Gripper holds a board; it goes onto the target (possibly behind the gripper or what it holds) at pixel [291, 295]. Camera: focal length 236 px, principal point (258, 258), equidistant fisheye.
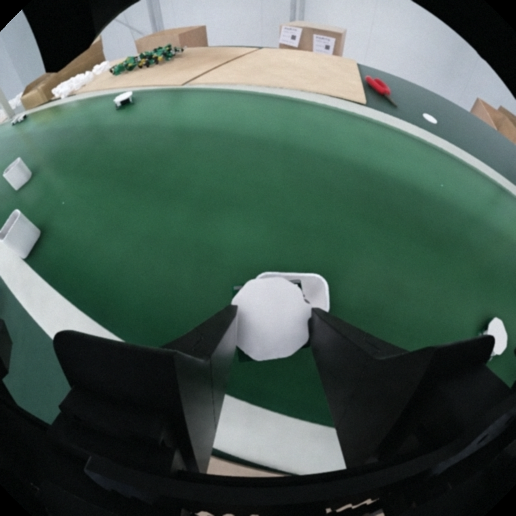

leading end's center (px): (270, 319)
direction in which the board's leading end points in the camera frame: [-0.08, 0.36, 0.93]
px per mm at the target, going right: 1.8
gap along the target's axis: 7.4 mm
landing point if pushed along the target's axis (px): (270, 322)
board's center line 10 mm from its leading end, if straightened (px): (271, 314)

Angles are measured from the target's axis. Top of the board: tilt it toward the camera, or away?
Away

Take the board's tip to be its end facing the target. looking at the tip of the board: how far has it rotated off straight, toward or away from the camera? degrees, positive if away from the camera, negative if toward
+4.6°

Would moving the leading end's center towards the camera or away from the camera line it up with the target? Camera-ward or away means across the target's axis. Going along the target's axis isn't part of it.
away

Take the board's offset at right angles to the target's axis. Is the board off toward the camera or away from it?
toward

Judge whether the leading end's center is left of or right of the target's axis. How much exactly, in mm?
6.4 mm left
